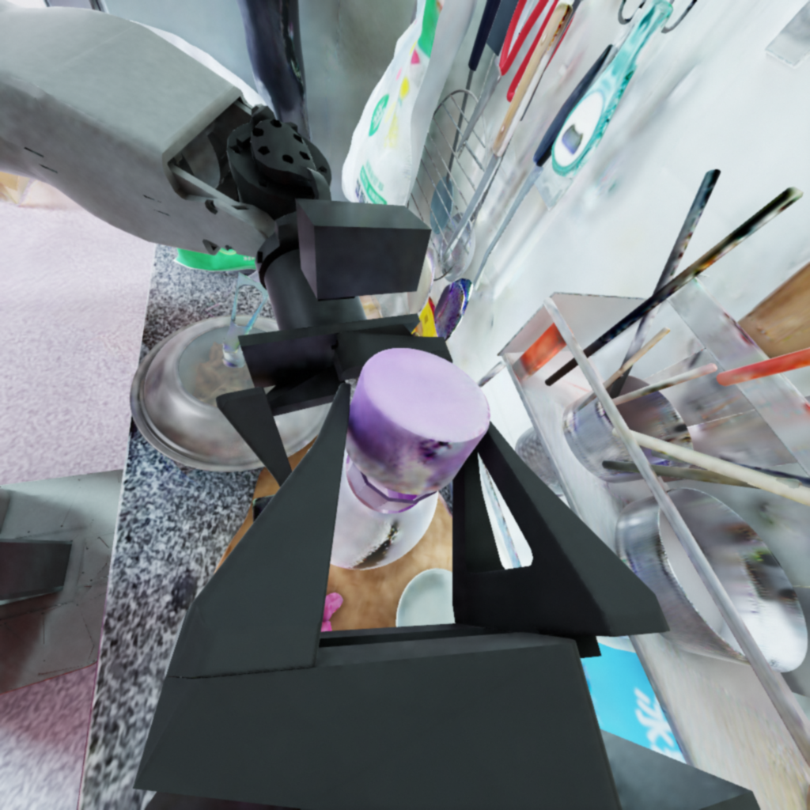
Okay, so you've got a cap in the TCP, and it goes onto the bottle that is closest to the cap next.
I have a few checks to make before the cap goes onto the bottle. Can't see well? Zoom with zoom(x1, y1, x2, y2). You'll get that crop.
zoom(330, 370, 510, 550)
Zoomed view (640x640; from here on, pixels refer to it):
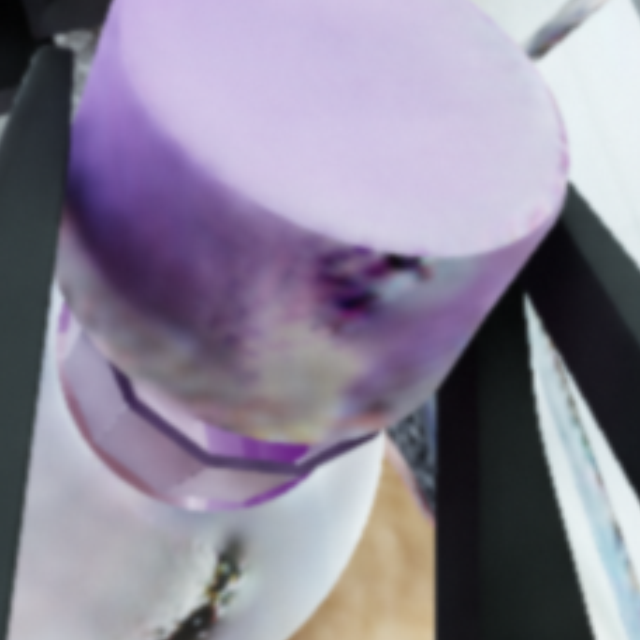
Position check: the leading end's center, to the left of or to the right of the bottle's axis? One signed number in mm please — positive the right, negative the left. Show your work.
Leading end at x=262, y=243, bottle at x=265, y=294
Gap along the axis ≈ 11.4 mm
Pushed straight on, it lands at x=235, y=275
Its miss has a component of 29.5 px to the left
Scale that way ≈ 7.91 px/mm
Offset = 29.5 / 7.91 = 3.7 mm
=> -3.7
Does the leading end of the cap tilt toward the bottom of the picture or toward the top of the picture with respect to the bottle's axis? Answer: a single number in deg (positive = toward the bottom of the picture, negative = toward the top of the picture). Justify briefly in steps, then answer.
Leading end at x=262, y=243
20 mm back along its center line: x=325, y=119
If it were straight, that would be at x=322, y=172
The difference has a component of 59.2 px toward the top of the picture
At about 9.26 px/mm, that's 59.2 / 9.26 = 6.4 mm
Its back end leans asin(6.4 / 20) = 19° that way, so its leading end points toward the bottom of the picture
=> 19
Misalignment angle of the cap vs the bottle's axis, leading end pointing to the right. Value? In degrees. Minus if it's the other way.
-3
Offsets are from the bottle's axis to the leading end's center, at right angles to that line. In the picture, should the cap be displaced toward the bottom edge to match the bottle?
Yes
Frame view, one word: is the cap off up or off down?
up
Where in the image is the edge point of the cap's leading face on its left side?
x=43, y=213
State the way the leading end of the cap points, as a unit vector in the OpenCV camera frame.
[-0.32, 0.69, 0.65]
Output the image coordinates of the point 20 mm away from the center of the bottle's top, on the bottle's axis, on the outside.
x=320, y=238
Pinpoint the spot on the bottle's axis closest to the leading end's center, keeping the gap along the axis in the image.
x=294, y=264
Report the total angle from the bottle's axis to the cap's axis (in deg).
19 degrees
